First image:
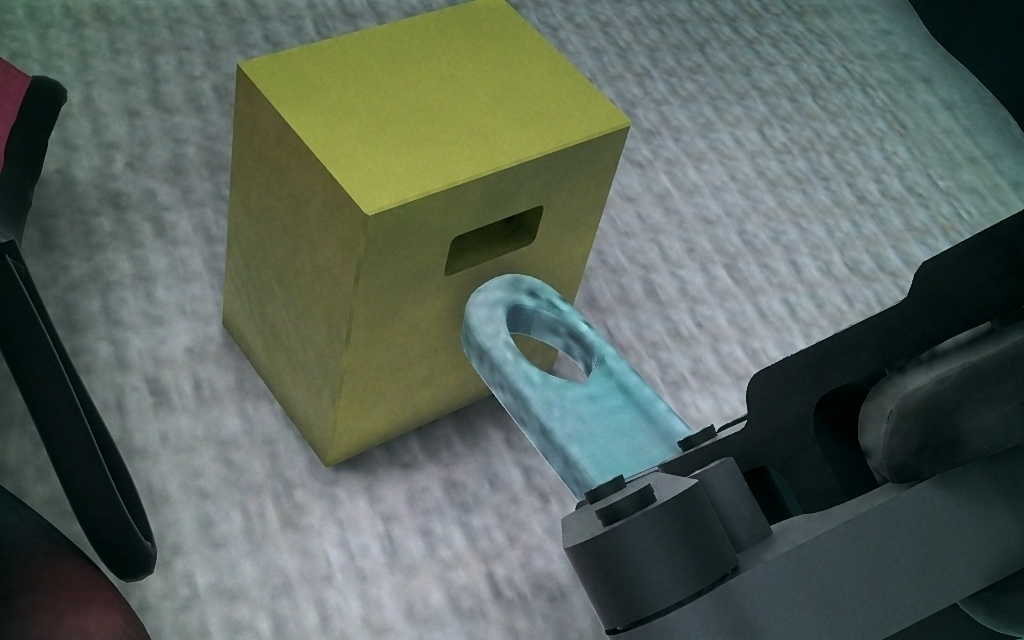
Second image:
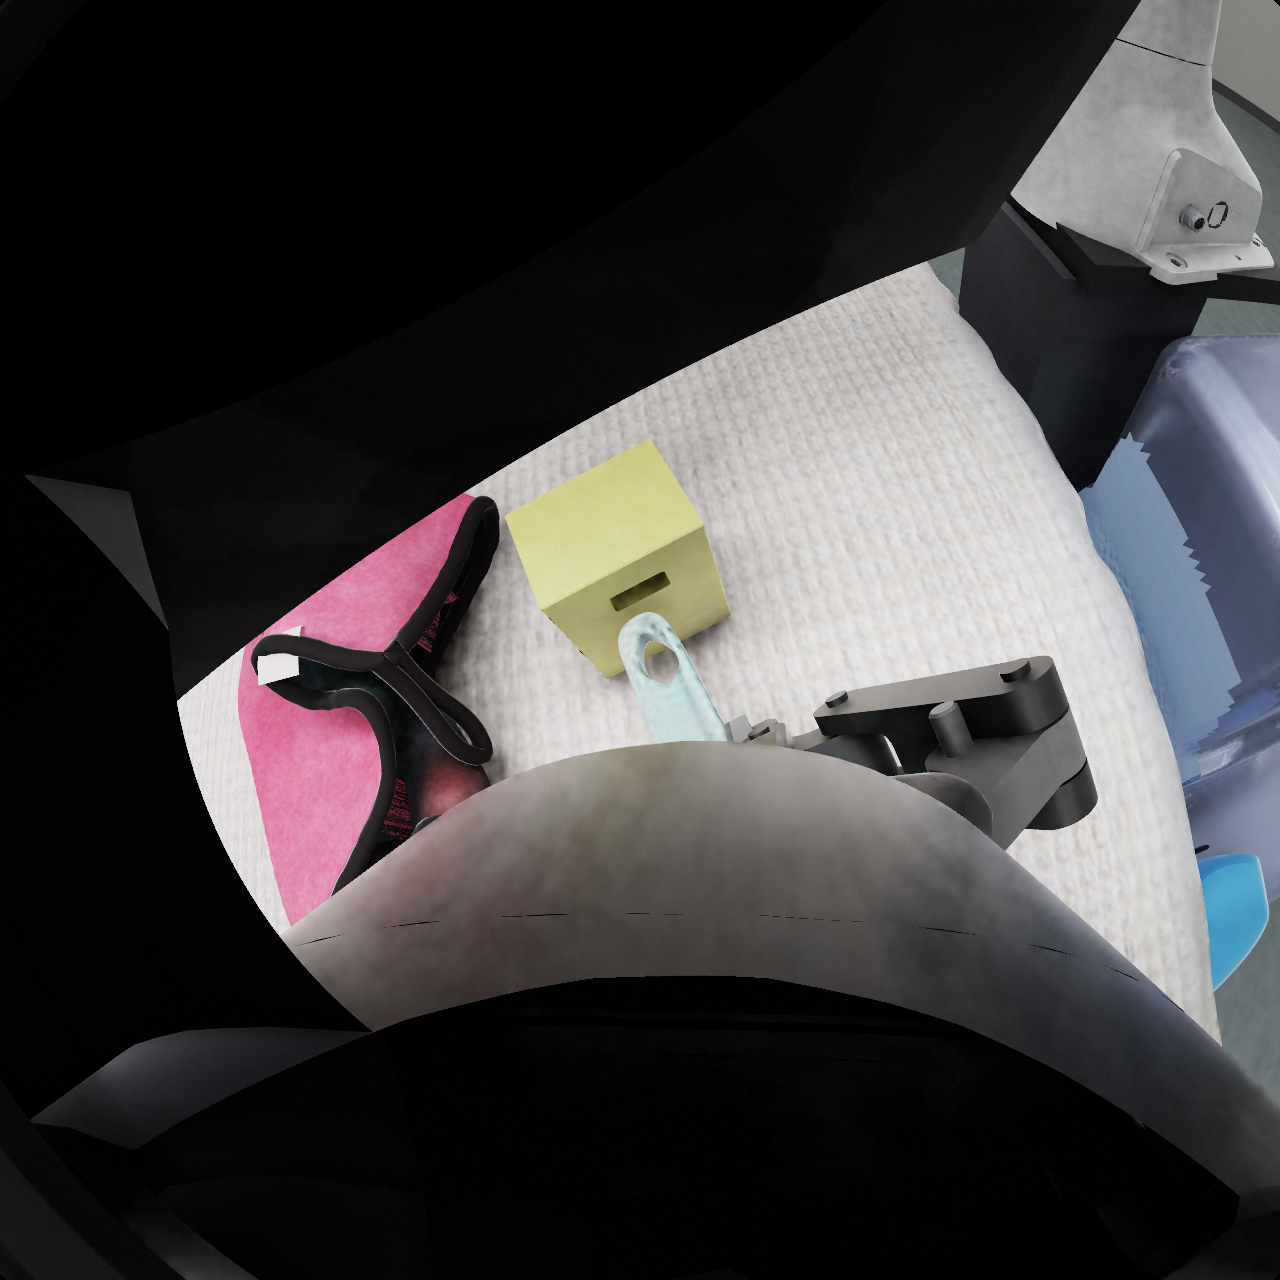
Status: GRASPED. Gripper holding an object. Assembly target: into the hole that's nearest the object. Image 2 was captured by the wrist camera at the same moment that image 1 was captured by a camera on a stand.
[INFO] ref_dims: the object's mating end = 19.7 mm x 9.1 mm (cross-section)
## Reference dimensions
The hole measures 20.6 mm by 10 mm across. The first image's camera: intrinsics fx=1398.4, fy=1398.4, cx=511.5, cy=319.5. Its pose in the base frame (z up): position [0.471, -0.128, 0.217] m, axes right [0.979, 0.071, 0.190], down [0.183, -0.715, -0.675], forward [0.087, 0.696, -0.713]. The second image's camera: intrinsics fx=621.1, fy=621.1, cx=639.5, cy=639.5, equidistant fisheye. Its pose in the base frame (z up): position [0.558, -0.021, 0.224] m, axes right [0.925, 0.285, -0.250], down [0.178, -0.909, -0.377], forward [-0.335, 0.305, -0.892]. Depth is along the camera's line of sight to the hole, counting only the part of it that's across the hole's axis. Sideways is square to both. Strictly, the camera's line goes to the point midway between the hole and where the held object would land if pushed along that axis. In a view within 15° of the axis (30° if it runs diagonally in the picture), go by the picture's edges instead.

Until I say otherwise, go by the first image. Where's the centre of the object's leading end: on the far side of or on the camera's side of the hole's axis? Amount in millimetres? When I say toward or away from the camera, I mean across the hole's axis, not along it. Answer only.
Far side, 1.5 mm
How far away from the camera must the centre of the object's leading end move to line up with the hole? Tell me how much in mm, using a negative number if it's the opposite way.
-1.5
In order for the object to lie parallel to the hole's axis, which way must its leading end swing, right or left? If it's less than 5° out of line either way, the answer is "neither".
neither
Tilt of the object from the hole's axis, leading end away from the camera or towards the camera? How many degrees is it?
Away, 1.0°
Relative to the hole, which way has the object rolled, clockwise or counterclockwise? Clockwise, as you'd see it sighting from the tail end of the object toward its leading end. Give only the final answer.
Counterclockwise
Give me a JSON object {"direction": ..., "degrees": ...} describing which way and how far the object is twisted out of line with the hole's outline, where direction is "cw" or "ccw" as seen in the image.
{"direction": "ccw", "degrees": 3.5}
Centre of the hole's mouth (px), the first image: (494, 240)
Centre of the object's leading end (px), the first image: (487, 293)
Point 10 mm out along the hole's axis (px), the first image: (527, 277)
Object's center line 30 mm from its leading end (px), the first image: (590, 410)
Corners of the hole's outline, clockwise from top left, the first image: (451, 237), (545, 203), (534, 243), (442, 278)
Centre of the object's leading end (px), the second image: (638, 620)
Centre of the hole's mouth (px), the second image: (640, 591)
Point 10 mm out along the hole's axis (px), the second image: (652, 615)
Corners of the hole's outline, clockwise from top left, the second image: (607, 599), (664, 570), (671, 584), (616, 612)
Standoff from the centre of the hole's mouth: 6.3 mm
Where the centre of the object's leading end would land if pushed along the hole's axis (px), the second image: (631, 605)
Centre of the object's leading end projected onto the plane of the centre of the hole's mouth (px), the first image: (467, 270)
